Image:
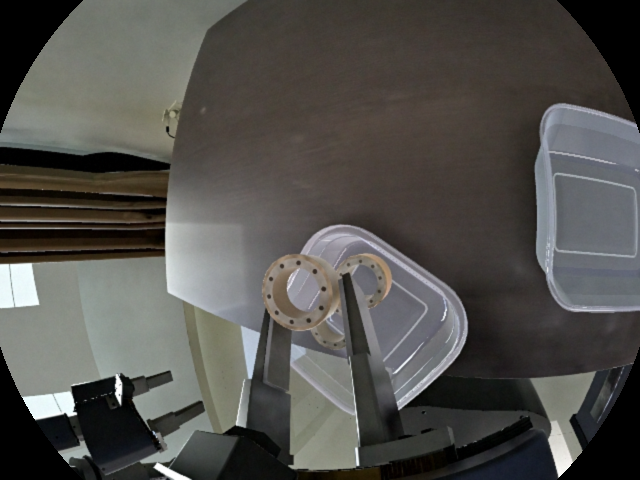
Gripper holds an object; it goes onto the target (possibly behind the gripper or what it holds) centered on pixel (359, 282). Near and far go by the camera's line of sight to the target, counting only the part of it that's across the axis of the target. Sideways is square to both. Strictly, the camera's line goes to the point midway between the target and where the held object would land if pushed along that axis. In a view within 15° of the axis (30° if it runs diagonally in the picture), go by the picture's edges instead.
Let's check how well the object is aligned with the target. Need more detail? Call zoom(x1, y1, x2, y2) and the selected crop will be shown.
zoom(230, 190, 420, 380)
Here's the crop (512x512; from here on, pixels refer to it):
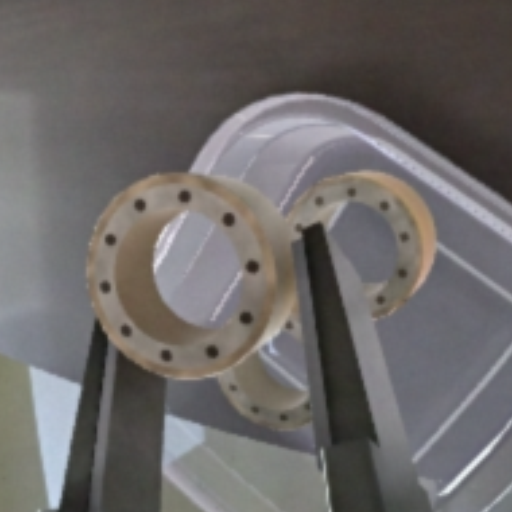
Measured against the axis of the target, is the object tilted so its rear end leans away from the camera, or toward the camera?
toward
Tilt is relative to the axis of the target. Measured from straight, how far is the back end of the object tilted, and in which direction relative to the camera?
12°, toward the camera
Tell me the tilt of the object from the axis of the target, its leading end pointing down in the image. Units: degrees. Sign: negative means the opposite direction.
0
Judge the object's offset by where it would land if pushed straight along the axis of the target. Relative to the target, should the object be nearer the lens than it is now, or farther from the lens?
Nearer
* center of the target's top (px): [349, 250]
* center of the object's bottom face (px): [209, 268]
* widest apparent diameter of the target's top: 149 px
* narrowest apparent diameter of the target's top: 140 px
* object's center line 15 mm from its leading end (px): [181, 276]
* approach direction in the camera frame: [0.48, -0.01, 0.88]
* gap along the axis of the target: 45 mm
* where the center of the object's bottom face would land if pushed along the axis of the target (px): [293, 236]
